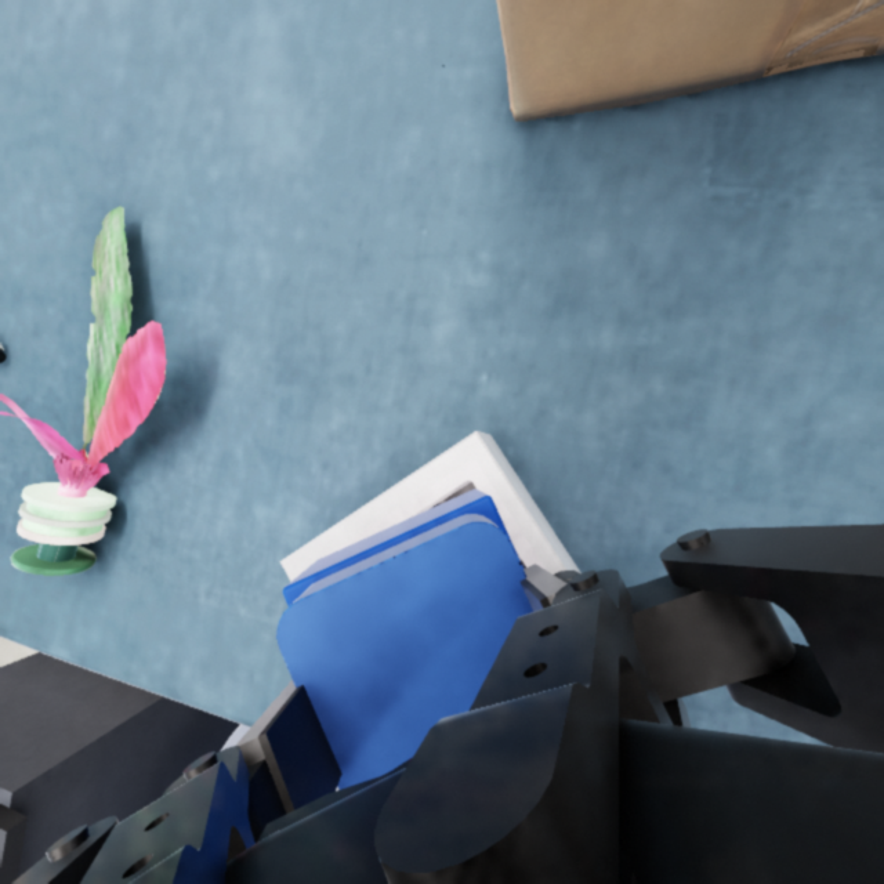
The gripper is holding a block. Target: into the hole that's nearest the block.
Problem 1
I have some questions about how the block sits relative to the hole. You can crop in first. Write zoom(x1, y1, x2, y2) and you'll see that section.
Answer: zoom(300, 410, 720, 830)
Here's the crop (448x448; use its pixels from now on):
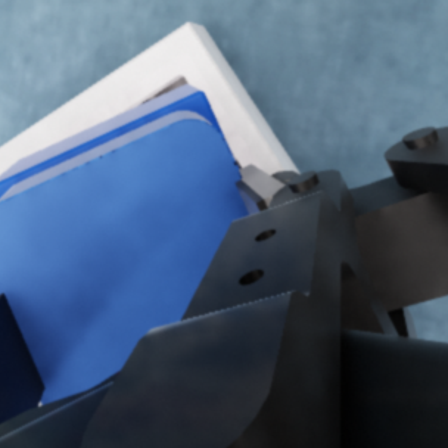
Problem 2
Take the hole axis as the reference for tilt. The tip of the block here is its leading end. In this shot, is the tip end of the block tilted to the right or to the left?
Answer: It's tilted to the left.
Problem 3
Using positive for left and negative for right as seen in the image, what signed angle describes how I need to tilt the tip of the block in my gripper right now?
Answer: -15°
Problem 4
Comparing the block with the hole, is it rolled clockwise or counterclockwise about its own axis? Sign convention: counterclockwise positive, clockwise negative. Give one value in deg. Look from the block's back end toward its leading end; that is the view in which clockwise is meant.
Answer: -9
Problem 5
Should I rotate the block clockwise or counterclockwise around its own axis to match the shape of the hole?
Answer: counterclockwise
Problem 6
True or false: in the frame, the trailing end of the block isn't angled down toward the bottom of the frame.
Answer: True
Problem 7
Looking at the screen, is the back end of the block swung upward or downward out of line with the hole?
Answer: upward
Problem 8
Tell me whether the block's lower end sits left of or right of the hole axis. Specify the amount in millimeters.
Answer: left, 2 mm
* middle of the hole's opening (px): [155, 197]
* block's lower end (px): [141, 209]
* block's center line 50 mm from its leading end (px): [142, 273]
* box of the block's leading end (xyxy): [15, 82, 268, 340]
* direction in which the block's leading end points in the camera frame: [-0.02, 0.06, 1.00]
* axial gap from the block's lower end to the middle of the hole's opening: 14 mm
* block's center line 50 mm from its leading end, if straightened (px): [88, 278]
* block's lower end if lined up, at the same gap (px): [146, 210]
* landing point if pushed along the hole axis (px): [151, 196]
